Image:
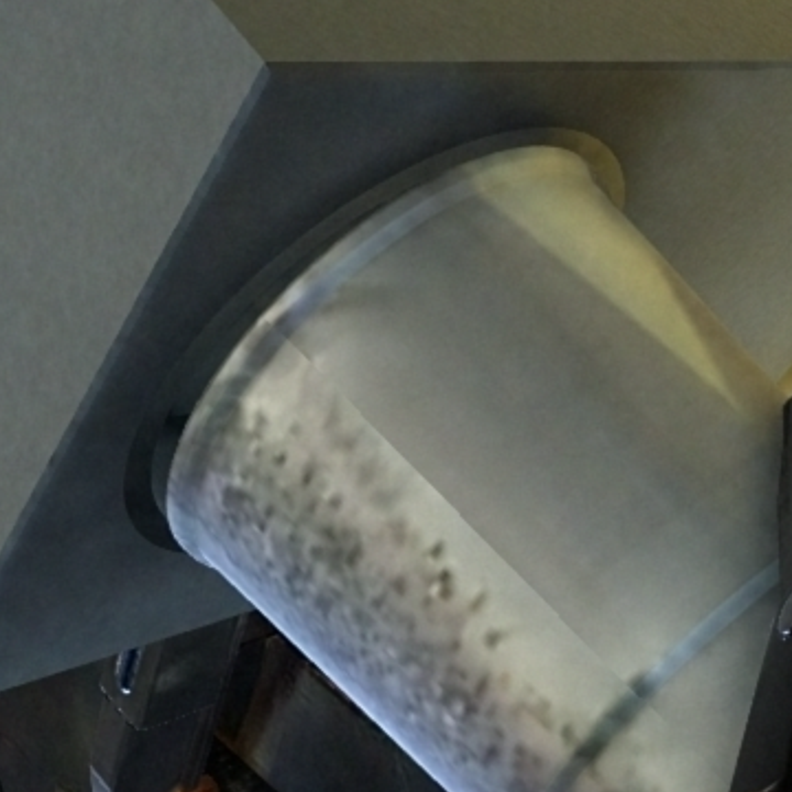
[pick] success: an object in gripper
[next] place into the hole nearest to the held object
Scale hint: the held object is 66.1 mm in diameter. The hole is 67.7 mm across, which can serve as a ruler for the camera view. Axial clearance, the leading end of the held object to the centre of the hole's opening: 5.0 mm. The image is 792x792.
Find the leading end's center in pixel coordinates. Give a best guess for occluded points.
(394, 361)

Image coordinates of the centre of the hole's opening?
(388, 355)

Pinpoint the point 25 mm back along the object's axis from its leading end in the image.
(534, 508)

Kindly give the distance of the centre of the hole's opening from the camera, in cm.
21.7 cm

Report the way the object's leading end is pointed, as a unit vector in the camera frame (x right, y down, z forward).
[-0.64, -0.66, 0.39]

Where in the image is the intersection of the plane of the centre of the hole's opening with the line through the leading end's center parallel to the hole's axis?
(370, 331)

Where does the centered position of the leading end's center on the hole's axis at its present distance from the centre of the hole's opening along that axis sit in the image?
(412, 384)

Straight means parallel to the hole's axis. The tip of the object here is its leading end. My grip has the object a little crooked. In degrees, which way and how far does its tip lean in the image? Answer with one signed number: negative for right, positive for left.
4.1°

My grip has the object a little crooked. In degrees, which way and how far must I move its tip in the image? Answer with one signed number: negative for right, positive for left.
-4.1°

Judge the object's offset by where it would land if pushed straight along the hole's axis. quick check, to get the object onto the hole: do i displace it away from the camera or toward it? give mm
away from the camera, 8.7 mm

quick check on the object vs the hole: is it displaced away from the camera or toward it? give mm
toward the camera, 8.7 mm
